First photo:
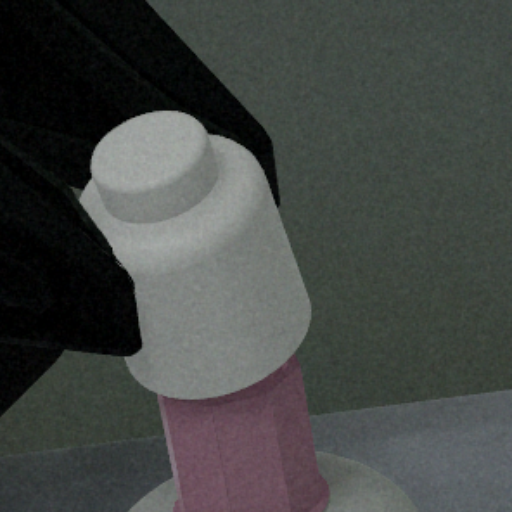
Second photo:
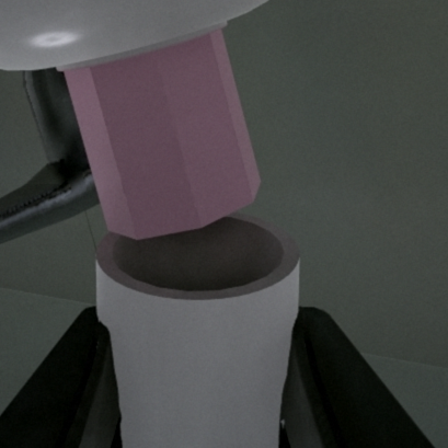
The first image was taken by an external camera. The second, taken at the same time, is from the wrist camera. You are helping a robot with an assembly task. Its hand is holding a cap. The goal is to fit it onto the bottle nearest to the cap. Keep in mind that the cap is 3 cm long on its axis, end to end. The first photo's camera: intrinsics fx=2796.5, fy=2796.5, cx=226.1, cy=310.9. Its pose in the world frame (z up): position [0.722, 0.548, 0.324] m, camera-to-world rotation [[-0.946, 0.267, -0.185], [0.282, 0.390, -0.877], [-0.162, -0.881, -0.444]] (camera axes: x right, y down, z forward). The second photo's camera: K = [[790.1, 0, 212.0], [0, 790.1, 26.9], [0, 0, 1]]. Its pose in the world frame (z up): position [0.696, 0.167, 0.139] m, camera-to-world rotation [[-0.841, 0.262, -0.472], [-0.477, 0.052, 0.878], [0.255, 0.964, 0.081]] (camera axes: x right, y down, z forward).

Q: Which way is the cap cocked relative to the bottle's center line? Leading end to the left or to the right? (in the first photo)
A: Right
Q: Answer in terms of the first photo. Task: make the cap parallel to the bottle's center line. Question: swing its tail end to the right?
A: Yes
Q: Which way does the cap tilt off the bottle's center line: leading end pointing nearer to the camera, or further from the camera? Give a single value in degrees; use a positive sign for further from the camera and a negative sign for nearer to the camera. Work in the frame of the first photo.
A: 14
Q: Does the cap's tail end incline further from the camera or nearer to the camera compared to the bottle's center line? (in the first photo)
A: Nearer
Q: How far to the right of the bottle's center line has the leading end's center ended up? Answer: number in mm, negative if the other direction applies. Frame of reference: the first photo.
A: 0
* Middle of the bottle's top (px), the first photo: (225, 368)
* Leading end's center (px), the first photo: (217, 330)
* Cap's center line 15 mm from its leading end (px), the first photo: (182, 239)
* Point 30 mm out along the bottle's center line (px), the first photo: (184, 146)
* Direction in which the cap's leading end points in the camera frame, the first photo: [0.27, 0.72, 0.64]
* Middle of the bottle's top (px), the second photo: (186, 205)
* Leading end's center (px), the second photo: (198, 248)
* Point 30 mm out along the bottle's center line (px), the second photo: (251, 443)
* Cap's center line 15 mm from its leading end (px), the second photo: (197, 366)
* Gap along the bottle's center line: 5 mm
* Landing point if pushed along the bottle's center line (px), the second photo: (186, 206)
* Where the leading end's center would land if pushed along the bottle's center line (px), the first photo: (224, 367)
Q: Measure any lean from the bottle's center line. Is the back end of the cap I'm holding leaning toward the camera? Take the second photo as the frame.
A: No.
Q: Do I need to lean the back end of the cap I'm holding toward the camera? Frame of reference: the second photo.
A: Yes.
